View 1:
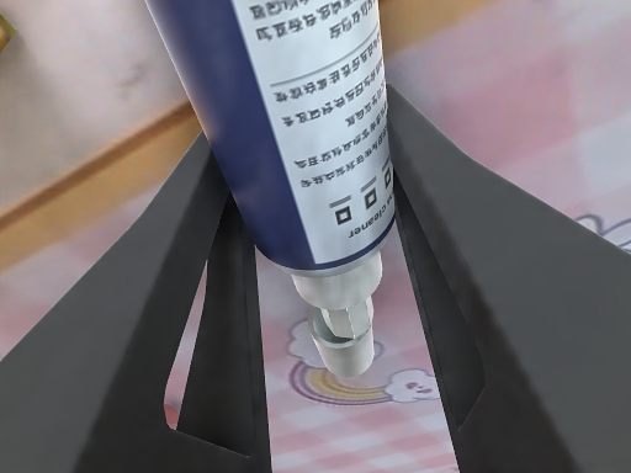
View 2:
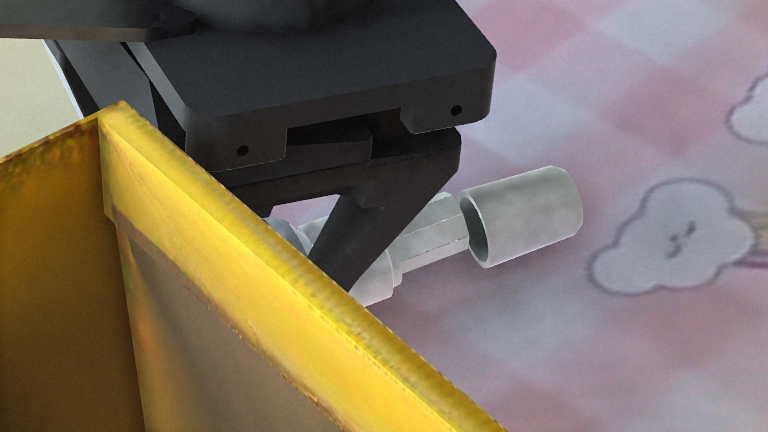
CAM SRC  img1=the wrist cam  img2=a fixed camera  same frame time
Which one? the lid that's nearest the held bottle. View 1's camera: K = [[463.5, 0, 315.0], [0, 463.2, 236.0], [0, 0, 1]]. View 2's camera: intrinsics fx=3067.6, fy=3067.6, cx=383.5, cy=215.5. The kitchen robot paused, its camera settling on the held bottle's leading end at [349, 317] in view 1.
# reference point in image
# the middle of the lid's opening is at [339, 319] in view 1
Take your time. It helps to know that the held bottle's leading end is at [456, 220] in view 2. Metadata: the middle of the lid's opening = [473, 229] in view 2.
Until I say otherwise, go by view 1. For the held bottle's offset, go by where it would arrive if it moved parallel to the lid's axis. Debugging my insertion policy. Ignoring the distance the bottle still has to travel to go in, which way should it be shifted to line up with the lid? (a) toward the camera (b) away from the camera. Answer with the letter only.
b

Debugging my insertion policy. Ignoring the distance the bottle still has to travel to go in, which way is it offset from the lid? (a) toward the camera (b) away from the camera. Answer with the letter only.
a

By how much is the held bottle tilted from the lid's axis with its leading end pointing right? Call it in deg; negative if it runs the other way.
1

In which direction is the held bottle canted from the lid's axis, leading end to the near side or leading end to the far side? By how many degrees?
2° to the near side

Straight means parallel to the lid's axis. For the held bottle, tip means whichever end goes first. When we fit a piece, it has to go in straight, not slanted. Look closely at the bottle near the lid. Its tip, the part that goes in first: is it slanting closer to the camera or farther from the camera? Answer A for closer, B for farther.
A

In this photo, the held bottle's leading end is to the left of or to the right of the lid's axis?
Right

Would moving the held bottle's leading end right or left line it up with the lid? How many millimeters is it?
3 mm left
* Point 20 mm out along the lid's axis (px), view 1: [329, 279]
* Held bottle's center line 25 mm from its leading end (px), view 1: [335, 262]
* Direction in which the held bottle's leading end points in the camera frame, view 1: [0.19, 0.65, 0.73]
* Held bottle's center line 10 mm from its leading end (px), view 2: [416, 235]
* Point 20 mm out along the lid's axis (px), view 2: [392, 256]
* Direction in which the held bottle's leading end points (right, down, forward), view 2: [0.91, -0.33, 0.26]
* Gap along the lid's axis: 3 mm
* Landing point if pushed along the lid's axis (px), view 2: [467, 216]
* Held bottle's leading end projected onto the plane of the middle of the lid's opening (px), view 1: [350, 322]
